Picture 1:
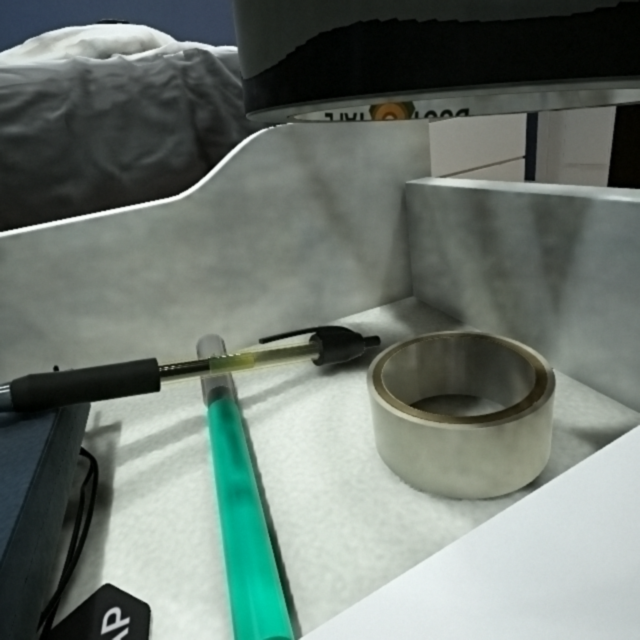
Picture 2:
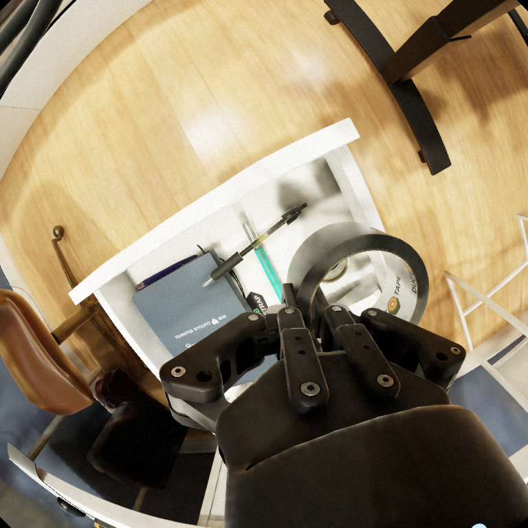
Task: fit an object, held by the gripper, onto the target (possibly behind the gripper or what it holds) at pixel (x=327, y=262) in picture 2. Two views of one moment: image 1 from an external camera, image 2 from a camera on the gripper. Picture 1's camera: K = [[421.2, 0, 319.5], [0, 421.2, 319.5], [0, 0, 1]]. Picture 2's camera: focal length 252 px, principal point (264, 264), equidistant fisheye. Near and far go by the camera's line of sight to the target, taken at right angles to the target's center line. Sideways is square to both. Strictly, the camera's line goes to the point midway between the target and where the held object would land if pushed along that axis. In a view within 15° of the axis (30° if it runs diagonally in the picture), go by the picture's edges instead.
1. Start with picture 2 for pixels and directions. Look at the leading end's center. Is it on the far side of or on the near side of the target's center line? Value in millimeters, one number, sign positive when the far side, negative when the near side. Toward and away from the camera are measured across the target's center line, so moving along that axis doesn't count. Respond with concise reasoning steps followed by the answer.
Picture 2: leading end at (345, 280), target at (327, 262)
Picture 1: leading end at (464, 113), target at (454, 369)
Let g be the gap along the axis, d the offset away from picture 2's camera, and s the offset to the right in picture 2
s ≈ 7.9 mm
In picture 2 it looks 19.3 mm out along the axis: 0.37 g + 0.93 d - 0.04 s = 19.3
In picture 1 it looks 56.8 mm out along the axis: 0.84 g - 0.43 d + 0.32 s = 56.8
Solving: g = 62.6 mm, d = -3.8 mm
Answer: -3.8

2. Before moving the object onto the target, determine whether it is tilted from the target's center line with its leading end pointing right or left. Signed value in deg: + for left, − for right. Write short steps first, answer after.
Leading end at (345, 280)
30 mm back along its center line: (358, 296)
If it were straight, that would be at (353, 297)
The difference has a component of 4.5 px right
At about 1.39 px/mm, that's 4.5 / 1.39 = 3.2 mm
Its tail end leans asin(3.2 / 30) = 6° that way, so its leading end points left
Answer: 6

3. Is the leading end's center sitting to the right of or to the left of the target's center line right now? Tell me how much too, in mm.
Right, 7.9 mm
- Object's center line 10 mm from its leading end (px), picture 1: (468, 62)
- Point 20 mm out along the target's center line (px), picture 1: (451, 302)
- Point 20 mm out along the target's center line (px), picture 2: (330, 269)
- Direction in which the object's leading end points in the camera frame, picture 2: [-0.02, -0.31, 0.95]
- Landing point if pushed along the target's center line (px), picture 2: (332, 256)
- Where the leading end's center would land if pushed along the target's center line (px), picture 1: (469, 355)

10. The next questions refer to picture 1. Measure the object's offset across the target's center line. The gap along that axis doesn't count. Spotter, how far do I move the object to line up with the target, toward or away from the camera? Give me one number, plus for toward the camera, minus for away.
+7.7 mm

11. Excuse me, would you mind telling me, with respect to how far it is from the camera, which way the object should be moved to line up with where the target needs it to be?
Nearer the camera
